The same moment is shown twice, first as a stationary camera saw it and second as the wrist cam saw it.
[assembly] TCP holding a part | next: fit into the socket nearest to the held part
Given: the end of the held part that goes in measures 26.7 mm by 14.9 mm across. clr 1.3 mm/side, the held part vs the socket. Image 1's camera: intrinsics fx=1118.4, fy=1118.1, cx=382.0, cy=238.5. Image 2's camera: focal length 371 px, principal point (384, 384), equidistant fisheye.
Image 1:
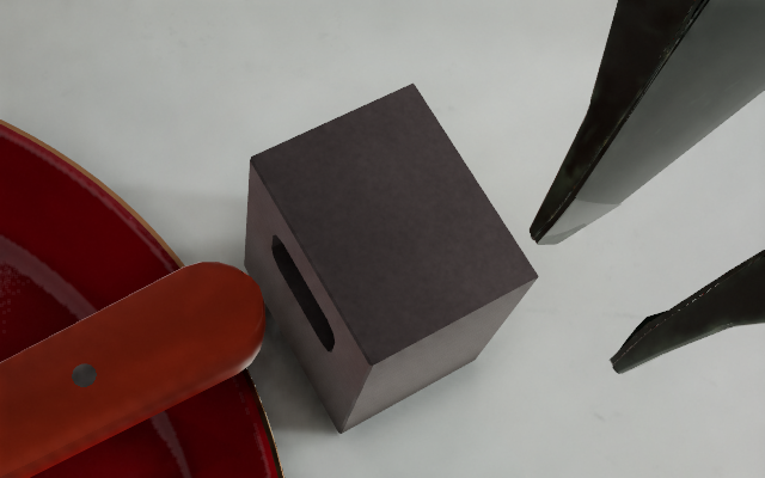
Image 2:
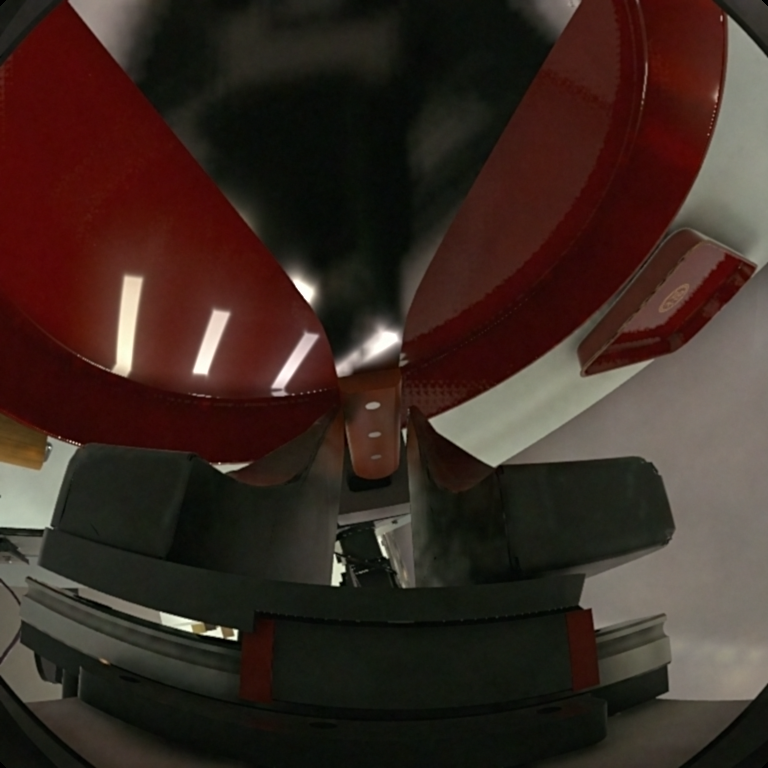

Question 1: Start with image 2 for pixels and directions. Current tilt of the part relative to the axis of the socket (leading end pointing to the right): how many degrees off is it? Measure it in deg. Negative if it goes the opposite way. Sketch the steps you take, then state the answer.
Leading end at (375, 467)
50 mm back along its center line: (373, 437)
If it were straight, that would be at (374, 438)
The difference has a component of 1.0 px to the left
At about 2.04 px/mm, that's 1.0 / 2.04 = 0.5 mm
Its back end leans asin(0.5 / 50) = 1° that way, so its leading end points to the right
=> 1

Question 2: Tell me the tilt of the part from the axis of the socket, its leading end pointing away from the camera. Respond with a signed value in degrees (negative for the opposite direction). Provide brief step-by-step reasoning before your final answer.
If it were straight, the part would be seen about 17° from end-on
It's seen about 17° from end-on
Its back end leans 17 - 17 = 0°
=> 0

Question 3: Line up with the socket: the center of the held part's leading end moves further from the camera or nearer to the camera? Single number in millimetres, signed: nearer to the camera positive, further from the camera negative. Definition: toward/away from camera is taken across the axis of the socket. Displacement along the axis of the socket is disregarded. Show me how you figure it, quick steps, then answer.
Image 2: leading end at (375, 467), socket at (369, 476)
Image 1: leading end at (257, 296), socket at (302, 293)
Let g be the gap along the axis, d the offset away from image 2's camera, and s the offset to the right in image 2
s ≈ 4.7 mm
In image 2 it looks 5.4 mm out along the axis: 0.26 g + 0.96 d - 0.04 s = 5.4
In image 1 it looks 9.5 mm out along the axis: 0.98 g + 0.21 d + 0.03 s = 9.5
Solving: g = 8.8 mm, d = 3.4 mm
=> 3.4

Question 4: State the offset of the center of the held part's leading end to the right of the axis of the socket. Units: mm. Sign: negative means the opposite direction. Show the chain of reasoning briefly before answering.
Leading end at (375, 467), socket at (369, 476)
Gap along the axis ≈ 8.8 mm
Pushed straight in, it lands at (376, 470)
Its miss has a component of 7.5 px to the right
Scale that way ≈ 1.57 px/mm
Offset = 7.5 / 1.57 = 4.8 mm
=> 4.8
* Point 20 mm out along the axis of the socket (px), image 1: (225, 332)
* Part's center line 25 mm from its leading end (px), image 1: (160, 345)
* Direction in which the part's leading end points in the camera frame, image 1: [0.85, -0.44, 0.30]
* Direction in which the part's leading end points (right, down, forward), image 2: [0.00, 0.49, 0.87]
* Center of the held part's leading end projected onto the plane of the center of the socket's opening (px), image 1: (291, 279)
